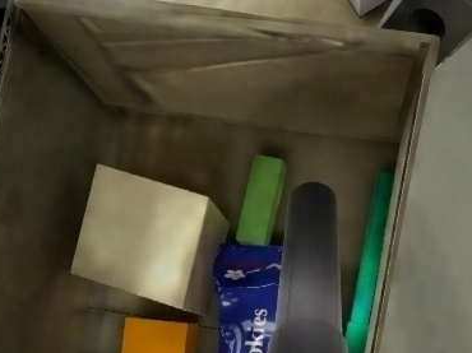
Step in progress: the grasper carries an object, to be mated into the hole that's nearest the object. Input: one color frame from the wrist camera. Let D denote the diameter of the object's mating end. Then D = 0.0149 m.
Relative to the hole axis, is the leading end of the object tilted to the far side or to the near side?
Far side
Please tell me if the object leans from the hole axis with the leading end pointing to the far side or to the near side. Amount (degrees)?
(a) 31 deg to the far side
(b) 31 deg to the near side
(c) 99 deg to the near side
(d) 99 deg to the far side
a
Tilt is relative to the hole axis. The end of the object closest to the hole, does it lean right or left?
It leans left.
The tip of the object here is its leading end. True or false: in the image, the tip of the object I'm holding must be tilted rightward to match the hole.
True
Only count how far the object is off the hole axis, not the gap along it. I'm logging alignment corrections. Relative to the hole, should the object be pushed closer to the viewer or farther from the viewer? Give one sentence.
It should be pushed farther from the viewer.
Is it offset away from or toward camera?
Toward
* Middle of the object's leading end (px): (312, 203)
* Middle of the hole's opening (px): (424, 28)
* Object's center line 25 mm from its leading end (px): (311, 248)
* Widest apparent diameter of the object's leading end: 49 px
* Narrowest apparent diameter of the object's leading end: 44 px
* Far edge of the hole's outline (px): (415, 44)
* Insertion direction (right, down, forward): [0.44, -0.81, 0.39]
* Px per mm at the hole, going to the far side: 2.3
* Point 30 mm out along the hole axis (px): (396, 78)
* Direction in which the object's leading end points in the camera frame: [0.05, -0.63, 0.78]
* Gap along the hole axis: 0.1002 m
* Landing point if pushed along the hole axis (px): (425, 6)
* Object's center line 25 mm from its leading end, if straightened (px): (276, 267)
